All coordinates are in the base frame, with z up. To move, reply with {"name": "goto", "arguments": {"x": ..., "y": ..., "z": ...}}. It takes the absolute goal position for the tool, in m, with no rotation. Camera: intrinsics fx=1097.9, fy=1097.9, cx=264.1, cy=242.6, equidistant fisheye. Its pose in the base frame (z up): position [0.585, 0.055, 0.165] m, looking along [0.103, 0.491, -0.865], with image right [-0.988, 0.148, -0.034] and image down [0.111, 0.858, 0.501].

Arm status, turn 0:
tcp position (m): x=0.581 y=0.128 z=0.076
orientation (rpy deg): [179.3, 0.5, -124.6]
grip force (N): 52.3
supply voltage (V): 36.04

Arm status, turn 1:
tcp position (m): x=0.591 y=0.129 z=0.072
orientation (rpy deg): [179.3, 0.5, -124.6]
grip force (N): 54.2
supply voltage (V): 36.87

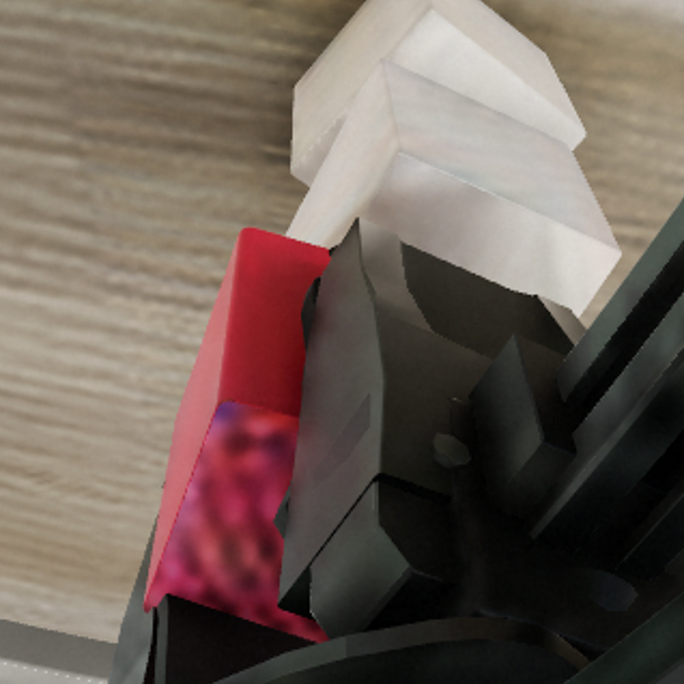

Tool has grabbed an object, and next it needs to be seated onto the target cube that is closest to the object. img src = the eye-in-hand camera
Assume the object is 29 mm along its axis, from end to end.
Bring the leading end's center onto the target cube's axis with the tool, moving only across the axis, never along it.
{"name": "goto", "arguments": {"x": 0.577, "y": 0.127, "z": 0.072}}

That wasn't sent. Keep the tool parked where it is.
{"name": "goto", "arguments": {"x": 0.591, "y": 0.129, "z": 0.072}}

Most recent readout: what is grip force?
54.2 N
